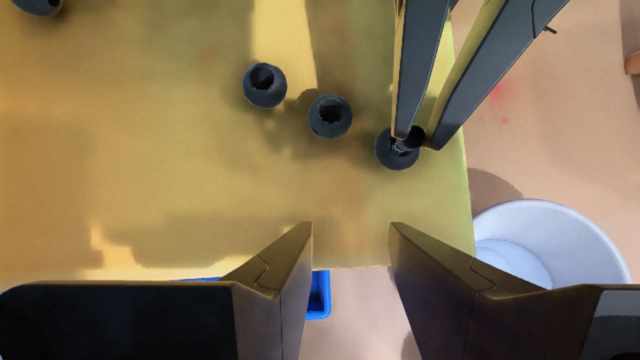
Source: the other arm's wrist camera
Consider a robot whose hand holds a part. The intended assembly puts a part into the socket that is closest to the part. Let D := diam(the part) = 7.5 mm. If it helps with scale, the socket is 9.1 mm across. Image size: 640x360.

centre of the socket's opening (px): [402, 144]
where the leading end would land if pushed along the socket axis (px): [402, 143]
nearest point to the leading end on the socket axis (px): [406, 141]
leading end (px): [407, 140]
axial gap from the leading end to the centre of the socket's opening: 5.2 mm
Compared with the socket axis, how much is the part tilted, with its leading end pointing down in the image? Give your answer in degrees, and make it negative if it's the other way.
-8
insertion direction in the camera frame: [-0.02, 0.10, 1.00]
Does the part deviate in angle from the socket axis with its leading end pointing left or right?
right
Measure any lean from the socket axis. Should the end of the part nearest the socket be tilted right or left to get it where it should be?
left
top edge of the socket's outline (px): [401, 132]
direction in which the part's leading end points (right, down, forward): [0.11, -0.05, 0.99]
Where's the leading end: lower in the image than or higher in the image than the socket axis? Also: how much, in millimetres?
higher, 0.3 mm
